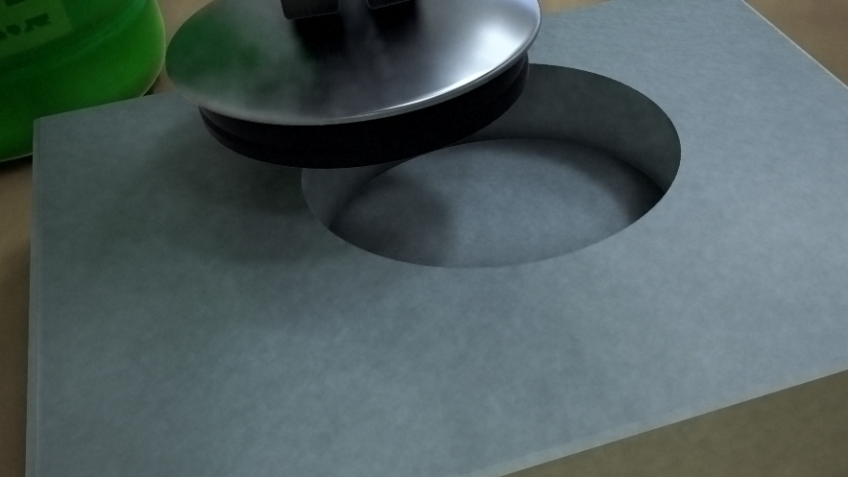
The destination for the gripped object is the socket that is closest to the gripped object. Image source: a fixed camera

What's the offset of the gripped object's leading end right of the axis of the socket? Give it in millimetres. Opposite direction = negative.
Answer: -15.9
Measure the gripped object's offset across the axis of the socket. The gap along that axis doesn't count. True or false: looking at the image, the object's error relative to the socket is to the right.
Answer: False
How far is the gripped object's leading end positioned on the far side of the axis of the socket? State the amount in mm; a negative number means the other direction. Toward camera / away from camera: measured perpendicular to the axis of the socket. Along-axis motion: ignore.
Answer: 6.9
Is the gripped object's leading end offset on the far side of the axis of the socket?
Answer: Yes
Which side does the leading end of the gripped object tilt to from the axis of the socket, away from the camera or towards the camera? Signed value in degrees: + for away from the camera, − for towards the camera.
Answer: -1
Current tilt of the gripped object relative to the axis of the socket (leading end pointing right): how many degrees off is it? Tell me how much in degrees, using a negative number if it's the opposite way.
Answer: 1
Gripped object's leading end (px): [367, 83]
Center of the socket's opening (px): [491, 152]
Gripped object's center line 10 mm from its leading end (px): [353, 15]
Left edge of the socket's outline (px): [301, 177]
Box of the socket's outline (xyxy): [302, 63, 679, 267]
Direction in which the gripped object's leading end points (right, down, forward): [0.06, 0.75, 0.66]
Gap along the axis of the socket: 9.5 mm
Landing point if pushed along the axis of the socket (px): [378, 142]
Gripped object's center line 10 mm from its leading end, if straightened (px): [354, 16]
